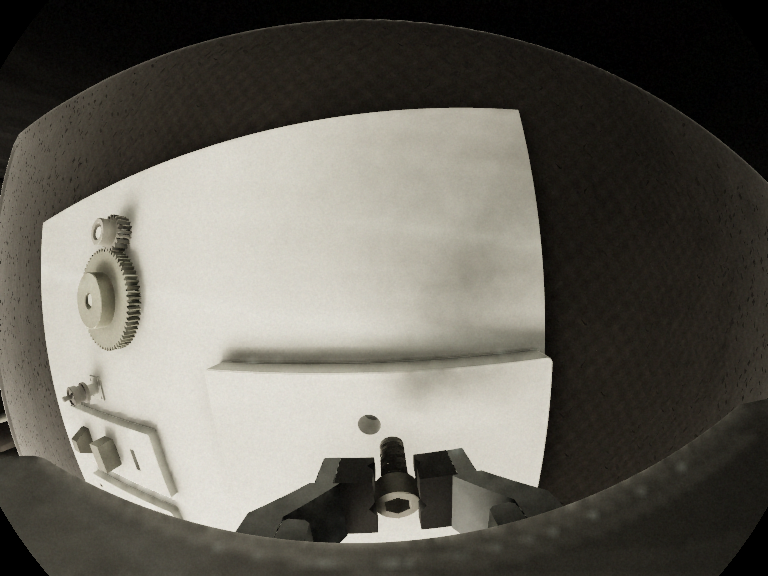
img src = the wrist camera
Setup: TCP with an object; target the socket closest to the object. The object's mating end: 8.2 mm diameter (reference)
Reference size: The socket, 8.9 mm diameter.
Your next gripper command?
Tilt the object's rear end 8° left and 8° to the near side, pivoting on its leading end. Move the object 9.4 mm left and 2.4 mm to the far side. Then guide it straight in.
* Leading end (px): [391, 444]
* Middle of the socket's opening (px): [369, 424]
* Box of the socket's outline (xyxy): [358, 415, 380, 434]
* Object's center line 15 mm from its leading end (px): [394, 473]
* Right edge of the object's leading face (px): [403, 445]
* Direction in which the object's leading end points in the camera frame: [-0.04, -0.18, 0.98]
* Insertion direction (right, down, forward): [0.08, -0.02, 1.00]
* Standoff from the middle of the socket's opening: 16.2 mm
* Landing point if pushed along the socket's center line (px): [393, 424]
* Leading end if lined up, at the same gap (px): [363, 444]
